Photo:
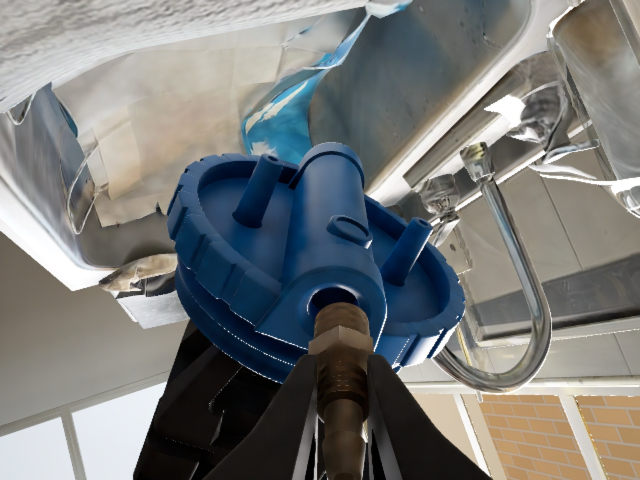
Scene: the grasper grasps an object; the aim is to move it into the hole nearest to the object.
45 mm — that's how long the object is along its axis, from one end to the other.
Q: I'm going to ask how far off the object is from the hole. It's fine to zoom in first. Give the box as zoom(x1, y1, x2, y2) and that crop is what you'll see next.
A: zoom(250, 220, 510, 480)
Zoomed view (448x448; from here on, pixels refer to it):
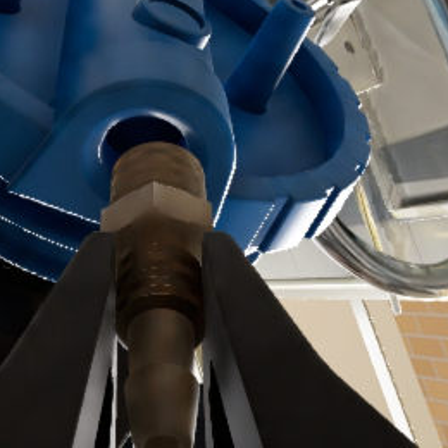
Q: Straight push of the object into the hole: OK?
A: Not yet. Shift the object 2 mm left and 2 mm away from the camera. Then guide it straight in.
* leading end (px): (157, 177)
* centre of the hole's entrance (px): (143, 161)
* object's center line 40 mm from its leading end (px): (162, 410)
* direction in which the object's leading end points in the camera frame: [0.02, -0.48, 0.88]
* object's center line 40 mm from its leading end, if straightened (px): (167, 402)
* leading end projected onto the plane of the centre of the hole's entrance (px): (156, 148)
